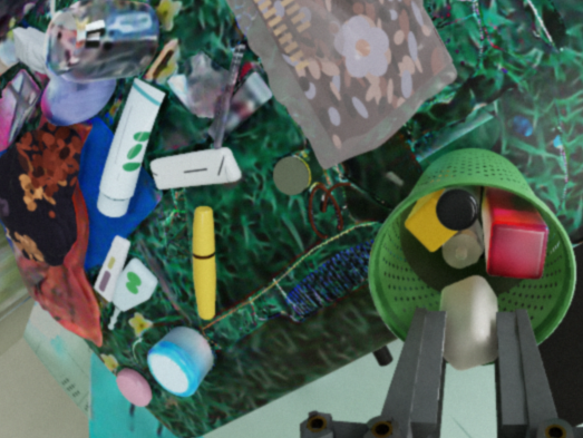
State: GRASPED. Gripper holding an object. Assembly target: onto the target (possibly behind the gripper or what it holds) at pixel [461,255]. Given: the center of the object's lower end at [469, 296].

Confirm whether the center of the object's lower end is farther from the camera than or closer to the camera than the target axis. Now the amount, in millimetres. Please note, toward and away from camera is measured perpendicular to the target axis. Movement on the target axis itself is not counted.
3.8 mm farther
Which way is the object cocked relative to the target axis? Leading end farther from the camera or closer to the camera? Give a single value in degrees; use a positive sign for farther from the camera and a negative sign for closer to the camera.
-12.7
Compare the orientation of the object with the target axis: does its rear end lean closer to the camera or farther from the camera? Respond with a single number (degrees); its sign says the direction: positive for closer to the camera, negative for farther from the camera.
-12.7
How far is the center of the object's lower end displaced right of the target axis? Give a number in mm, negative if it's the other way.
+4.7
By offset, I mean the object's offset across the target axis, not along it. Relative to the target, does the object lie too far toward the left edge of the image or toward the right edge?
It lies too far toward the right edge.
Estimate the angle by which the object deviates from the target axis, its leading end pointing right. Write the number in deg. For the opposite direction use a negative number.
-0.6
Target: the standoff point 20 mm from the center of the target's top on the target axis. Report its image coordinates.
[460, 272]
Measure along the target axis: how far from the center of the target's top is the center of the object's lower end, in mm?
37.0 mm
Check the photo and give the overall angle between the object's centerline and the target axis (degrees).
12.8
